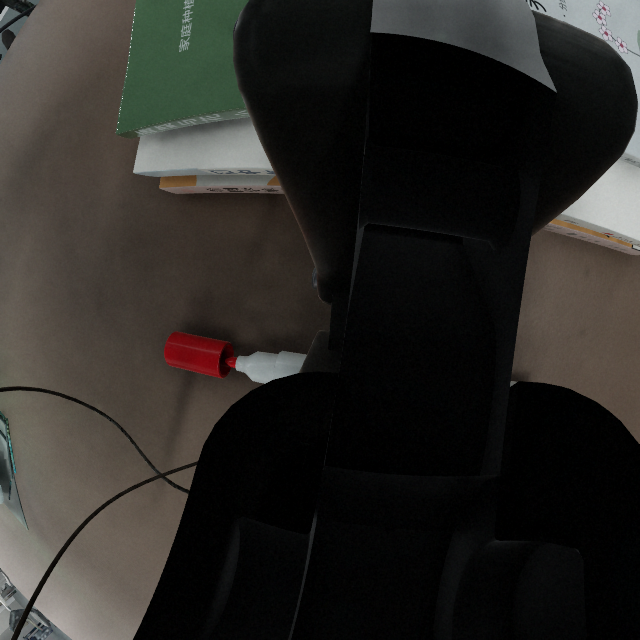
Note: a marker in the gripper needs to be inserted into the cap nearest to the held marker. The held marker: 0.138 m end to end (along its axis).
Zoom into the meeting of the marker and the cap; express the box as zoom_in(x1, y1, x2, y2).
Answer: zoom_in(180, 300, 300, 420)
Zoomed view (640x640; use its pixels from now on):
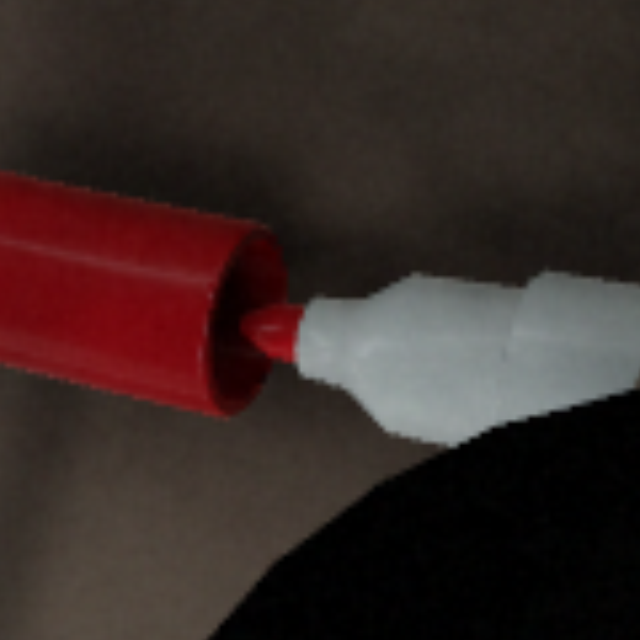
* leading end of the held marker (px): (244, 324)
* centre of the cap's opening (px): (247, 321)
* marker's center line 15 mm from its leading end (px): (415, 355)
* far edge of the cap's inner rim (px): (278, 328)
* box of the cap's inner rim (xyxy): [211, 241, 281, 402]
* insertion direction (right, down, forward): [-0.98, -0.15, 0.15]
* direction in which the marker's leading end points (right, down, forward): [-0.98, -0.13, 0.14]
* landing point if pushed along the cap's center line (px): (230, 320)
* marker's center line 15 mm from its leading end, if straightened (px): (414, 359)
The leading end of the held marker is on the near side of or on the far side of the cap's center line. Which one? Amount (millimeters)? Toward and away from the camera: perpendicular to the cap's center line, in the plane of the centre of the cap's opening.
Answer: near side, 4 mm
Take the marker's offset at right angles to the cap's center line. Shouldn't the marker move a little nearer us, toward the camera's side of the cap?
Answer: No
